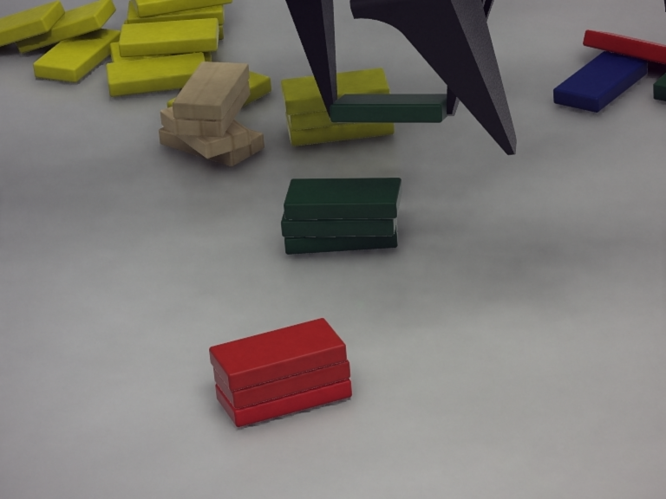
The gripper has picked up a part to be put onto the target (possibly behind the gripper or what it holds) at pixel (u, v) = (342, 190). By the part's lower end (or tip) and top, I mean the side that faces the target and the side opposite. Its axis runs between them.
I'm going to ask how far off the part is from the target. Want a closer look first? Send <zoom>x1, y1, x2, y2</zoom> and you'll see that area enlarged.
<zoom>220, 0, 600, 380</zoom>
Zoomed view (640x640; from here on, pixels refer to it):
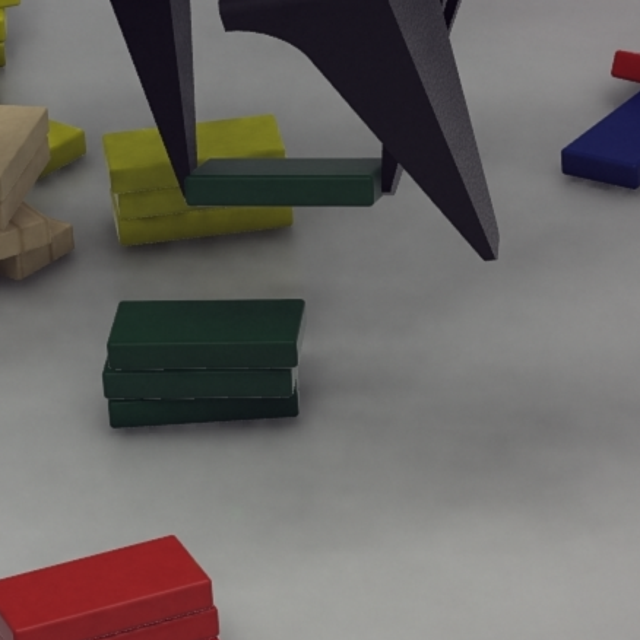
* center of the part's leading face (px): [289, 197]
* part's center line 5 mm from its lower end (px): [288, 175]
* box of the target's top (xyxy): [104, 296, 306, 343]
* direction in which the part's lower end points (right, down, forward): [0.05, 0.97, 0.24]
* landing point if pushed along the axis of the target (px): [297, 304]
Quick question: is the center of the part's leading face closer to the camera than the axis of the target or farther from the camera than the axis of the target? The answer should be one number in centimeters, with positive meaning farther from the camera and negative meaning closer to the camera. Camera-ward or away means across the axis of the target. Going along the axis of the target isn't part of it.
0.42
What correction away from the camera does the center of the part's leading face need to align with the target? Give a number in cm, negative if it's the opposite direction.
-0.42
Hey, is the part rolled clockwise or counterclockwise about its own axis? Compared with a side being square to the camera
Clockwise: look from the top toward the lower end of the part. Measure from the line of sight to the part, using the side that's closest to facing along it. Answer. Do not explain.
clockwise
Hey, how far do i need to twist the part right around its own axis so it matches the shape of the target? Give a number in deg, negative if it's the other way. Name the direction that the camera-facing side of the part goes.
7.0
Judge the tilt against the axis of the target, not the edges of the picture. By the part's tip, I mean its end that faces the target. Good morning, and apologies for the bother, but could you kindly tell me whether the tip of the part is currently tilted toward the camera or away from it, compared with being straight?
Toward
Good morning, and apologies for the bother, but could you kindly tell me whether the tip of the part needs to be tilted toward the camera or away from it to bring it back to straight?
Away
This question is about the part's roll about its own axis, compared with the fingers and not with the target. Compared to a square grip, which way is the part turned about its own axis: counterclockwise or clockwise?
clockwise
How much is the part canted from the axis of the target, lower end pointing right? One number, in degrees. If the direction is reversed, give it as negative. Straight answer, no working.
-1.6
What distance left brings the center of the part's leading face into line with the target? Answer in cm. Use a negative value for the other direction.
2.04
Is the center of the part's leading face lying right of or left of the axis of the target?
right
